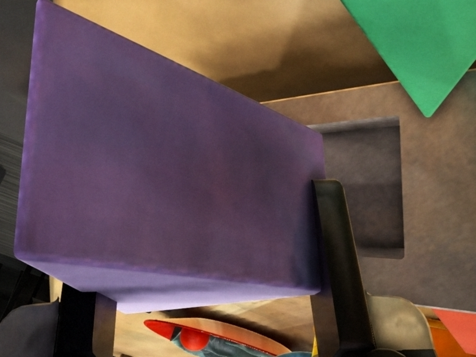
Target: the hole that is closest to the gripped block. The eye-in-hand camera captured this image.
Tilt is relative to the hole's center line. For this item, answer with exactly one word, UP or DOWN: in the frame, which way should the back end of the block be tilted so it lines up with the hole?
DOWN

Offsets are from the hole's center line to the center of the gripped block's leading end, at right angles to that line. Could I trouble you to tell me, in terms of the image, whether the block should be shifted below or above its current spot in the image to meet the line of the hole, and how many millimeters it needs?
Above, 11.5 mm

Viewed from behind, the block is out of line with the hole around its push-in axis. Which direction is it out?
Counterclockwise

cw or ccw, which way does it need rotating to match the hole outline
cw

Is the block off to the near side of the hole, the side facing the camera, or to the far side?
far

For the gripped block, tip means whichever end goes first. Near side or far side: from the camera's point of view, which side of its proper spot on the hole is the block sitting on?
Far side
